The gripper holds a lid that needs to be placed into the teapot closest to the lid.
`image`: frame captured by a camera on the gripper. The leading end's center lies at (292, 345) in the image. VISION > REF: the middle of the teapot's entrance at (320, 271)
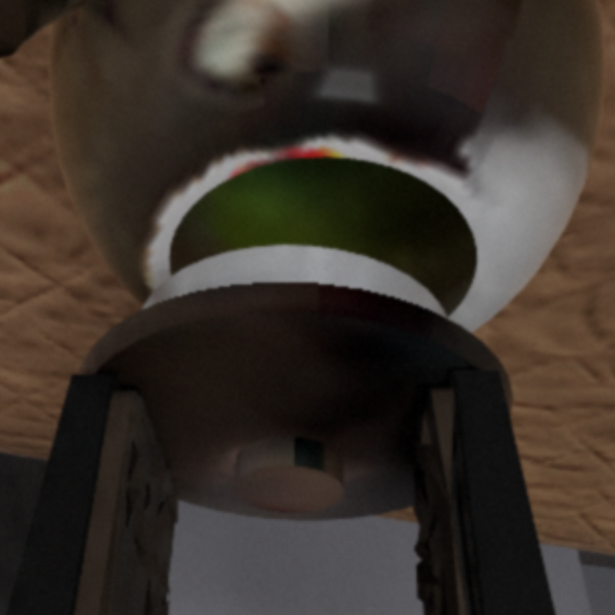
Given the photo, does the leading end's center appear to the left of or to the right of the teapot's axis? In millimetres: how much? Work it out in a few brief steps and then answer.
Leading end at (292, 345), teapot at (320, 271)
Gap along the axis ≈ 15.7 mm
Pushed straight in, it lands at (293, 244)
Its miss has a component of 27.2 px to the left
Scale that way ≈ 7.84 px/mm
Offset = 27.2 / 7.84 = 3.5 mm
So: Left, 3.5 mm
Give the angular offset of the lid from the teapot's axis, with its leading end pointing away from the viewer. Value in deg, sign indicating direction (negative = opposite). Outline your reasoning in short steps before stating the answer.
If it were straight, the lid would be seen about 54° from end-on
It's seen about 56° from end-on
Its rear end leans 56 - 54 = 2° away from the viewer, so its leading end points toward the viewer
So: -2
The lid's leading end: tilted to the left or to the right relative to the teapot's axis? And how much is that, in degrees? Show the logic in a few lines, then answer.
Leading end at (292, 345)
10 mm back along its center line: (290, 423)
If it were straight, that would be at (291, 421)
The difference has a component of 0.8 px to the left
At about 9.45 px/mm, that's 0.8 / 9.45 = 0.1 mm
Its rear end leans asin(0.1 / 10) = 1° that way, so its leading end points to the right
So: Right, 1°
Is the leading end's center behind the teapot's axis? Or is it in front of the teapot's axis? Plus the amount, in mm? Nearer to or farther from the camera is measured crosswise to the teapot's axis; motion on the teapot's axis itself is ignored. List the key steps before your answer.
Leading end at (292, 345), teapot at (320, 271)
Gap along the axis ≈ 15.7 mm
Pushed straight in, it lands at (293, 244)
Its miss has a component of 26.9 px toward the viewer
Scale that way ≈ 5.23 px/mm
Offset = 26.9 / 5.23 = 5.1 mm
So: In front, 5.1 mm
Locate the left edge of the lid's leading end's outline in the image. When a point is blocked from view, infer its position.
(139, 342)
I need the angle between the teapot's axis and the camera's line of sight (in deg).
49°
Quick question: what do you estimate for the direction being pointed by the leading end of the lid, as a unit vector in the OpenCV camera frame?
[0.07, -0.76, 0.65]
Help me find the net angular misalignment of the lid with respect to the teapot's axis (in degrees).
3°
